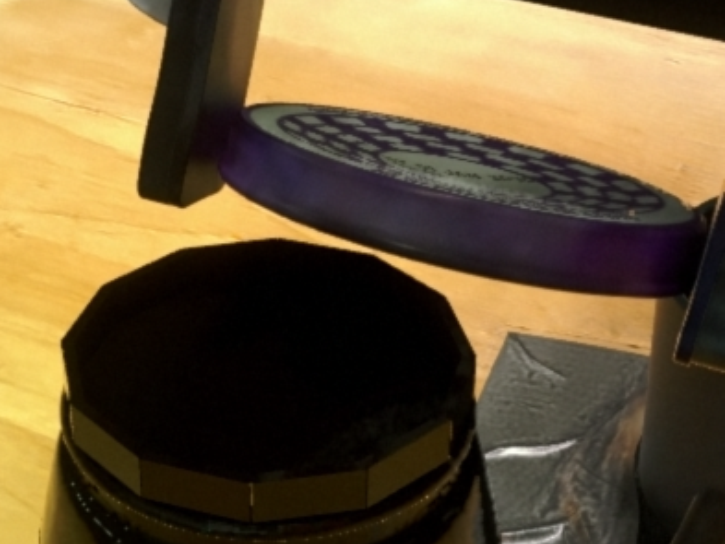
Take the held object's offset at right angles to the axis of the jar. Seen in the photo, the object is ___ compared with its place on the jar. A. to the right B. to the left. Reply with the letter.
A
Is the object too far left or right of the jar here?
right
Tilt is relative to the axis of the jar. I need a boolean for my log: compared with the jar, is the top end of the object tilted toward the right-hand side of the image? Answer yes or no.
yes
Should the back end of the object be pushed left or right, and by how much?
Left, 12°
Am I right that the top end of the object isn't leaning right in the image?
No
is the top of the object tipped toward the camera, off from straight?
no
